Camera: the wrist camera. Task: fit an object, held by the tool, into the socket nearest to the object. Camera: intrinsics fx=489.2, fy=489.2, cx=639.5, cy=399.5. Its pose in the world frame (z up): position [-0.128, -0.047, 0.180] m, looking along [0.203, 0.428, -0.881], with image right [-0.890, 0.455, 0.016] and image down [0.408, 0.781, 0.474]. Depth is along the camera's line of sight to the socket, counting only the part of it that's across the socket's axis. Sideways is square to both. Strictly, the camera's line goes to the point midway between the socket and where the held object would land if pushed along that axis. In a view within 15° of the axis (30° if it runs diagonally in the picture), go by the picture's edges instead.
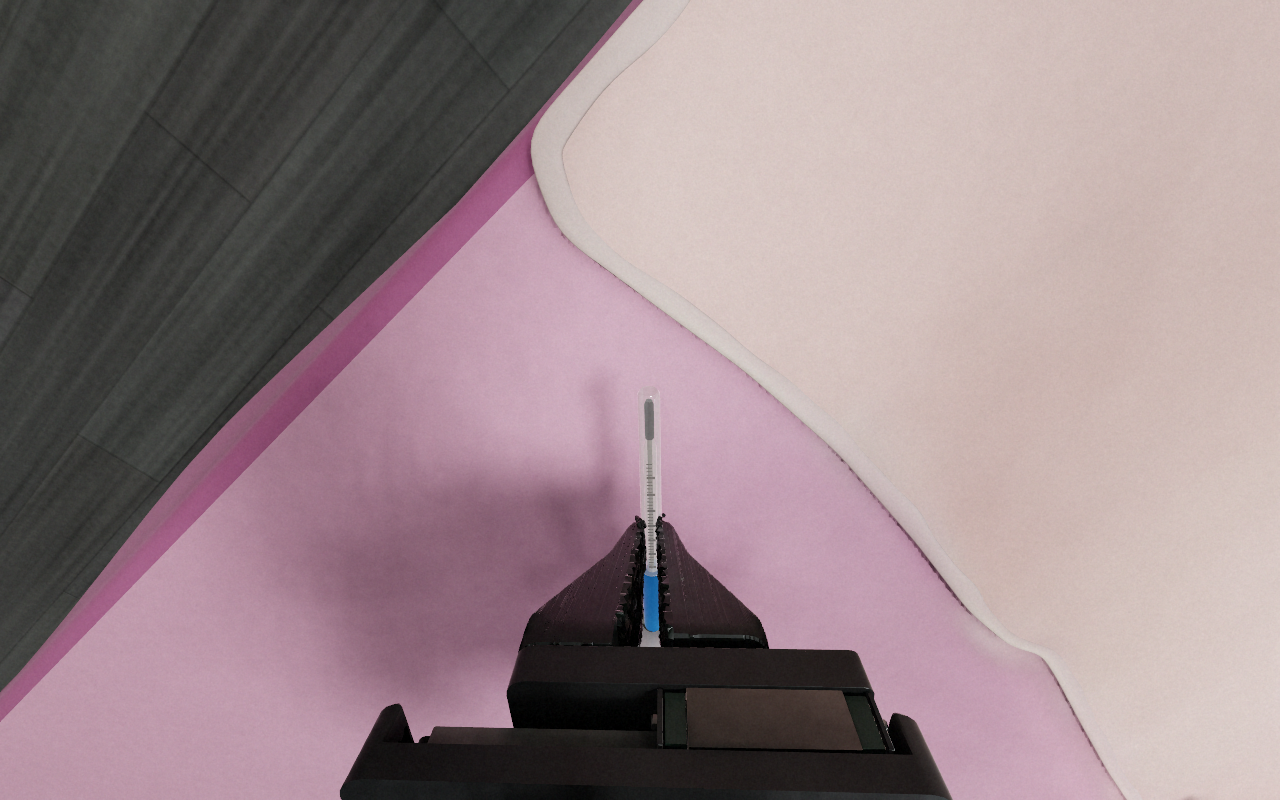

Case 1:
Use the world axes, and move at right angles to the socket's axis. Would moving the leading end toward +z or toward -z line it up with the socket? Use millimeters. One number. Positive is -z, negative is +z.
1.5
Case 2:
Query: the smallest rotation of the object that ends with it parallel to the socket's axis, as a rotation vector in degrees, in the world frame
[-9, 3, -11]
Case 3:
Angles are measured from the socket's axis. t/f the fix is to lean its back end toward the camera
true
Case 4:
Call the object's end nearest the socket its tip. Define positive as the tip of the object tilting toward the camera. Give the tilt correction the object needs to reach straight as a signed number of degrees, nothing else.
-3.5
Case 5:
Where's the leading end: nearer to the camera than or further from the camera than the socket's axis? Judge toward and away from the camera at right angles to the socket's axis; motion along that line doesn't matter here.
nearer
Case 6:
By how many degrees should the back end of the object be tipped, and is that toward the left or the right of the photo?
14.2°, toward the right.
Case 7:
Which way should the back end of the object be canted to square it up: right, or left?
It should be canted right.
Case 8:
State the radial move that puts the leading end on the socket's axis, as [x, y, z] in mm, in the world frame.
[0.0, -0.5, -1.5]
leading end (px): [653, 624]
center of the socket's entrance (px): [652, 621]
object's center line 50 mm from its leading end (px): [651, 553]
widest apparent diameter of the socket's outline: 22 px
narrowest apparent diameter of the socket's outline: 20 px
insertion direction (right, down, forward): [-0.17, 0.70, 0.69]
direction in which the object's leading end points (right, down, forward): [0.03, 0.82, 0.58]
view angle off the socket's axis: 23.6°
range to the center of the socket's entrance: 24.2 cm
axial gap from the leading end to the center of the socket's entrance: 1.2 mm
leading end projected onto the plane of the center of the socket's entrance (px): [652, 625]
